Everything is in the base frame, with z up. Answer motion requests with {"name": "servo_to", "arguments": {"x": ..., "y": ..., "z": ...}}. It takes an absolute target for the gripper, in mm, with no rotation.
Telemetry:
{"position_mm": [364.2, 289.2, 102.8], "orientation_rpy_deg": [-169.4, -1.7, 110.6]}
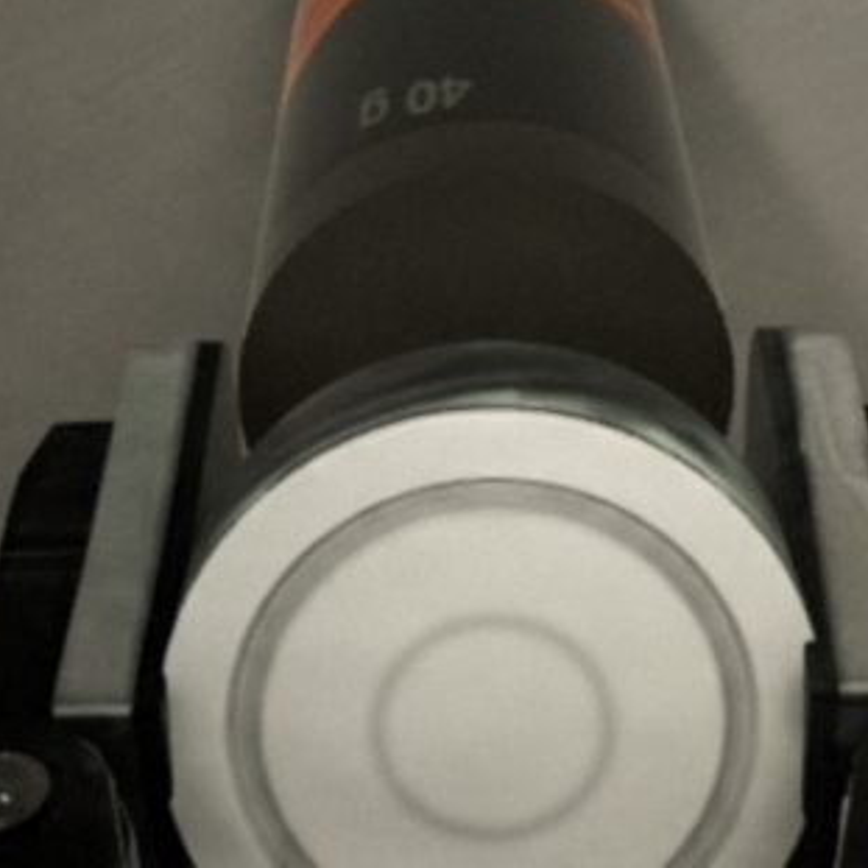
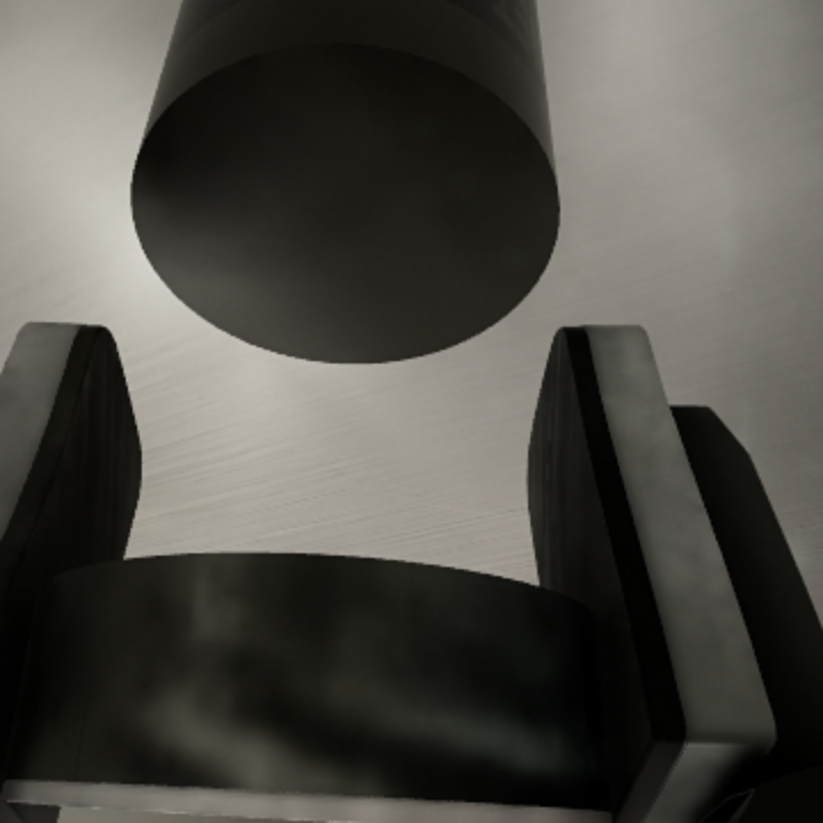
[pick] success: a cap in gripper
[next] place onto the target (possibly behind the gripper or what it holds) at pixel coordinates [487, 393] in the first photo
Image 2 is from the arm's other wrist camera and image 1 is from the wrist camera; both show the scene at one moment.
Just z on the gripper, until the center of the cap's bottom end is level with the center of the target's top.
{"name": "servo_to", "arguments": {"x": 364.2, "y": 289.2, "z": 65.5}}
